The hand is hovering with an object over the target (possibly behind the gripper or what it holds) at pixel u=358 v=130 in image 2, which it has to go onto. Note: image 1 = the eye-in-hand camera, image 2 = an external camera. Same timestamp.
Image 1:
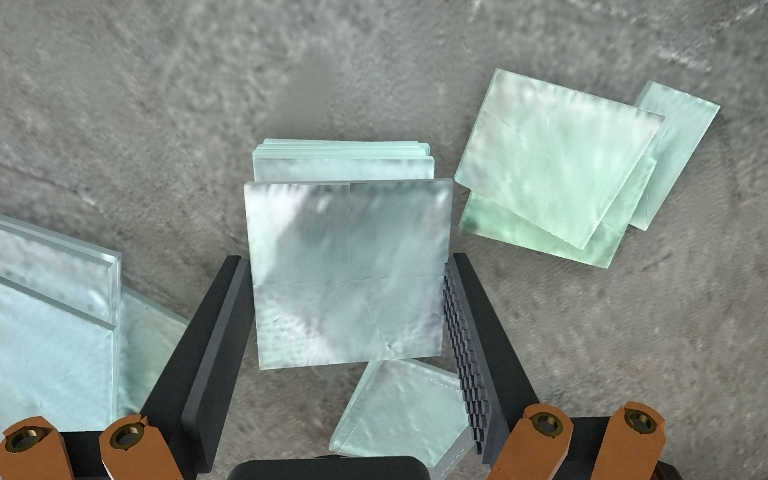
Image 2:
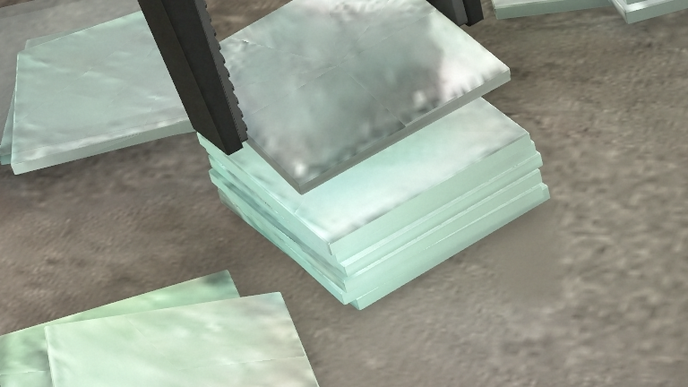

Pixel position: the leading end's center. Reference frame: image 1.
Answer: (350, 277)
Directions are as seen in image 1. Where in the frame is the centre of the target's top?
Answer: (348, 250)
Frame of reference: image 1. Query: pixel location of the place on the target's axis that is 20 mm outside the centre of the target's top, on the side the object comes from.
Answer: (347, 279)
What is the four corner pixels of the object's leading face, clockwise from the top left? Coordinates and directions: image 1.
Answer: (244, 177), (452, 178), (439, 359), (261, 361)
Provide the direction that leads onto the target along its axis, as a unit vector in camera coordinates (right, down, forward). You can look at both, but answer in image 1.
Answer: [-0.05, -0.45, 0.89]
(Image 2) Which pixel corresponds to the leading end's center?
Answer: (339, 75)
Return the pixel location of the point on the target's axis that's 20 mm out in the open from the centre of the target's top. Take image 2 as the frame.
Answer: (341, 69)
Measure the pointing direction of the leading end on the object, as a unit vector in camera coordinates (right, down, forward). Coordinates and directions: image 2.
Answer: [0.17, 0.75, 0.64]
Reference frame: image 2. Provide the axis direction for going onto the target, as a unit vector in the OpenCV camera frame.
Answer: [0.23, 0.78, 0.58]
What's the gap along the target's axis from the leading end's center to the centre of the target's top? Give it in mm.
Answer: 18.5 mm
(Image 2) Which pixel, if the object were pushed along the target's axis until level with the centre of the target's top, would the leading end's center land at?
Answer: (355, 132)
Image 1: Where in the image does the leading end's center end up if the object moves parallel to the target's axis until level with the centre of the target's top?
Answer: (350, 251)
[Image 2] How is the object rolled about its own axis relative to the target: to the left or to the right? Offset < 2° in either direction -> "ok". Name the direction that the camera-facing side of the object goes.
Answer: ok
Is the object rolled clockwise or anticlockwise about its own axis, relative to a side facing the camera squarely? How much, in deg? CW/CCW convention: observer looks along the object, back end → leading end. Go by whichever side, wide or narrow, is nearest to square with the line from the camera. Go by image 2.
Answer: anticlockwise, 24°
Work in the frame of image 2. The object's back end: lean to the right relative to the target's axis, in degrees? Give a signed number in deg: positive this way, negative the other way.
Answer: 2
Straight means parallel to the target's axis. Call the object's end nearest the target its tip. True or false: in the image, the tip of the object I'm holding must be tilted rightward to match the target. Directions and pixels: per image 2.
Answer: True
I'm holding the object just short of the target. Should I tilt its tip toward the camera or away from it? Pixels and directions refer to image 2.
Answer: Toward the camera.
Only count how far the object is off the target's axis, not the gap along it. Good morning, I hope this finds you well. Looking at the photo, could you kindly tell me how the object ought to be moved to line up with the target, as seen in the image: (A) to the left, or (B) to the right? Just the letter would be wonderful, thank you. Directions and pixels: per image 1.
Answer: A
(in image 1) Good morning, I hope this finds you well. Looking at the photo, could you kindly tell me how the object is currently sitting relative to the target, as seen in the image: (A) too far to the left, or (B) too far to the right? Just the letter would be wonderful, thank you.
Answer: B
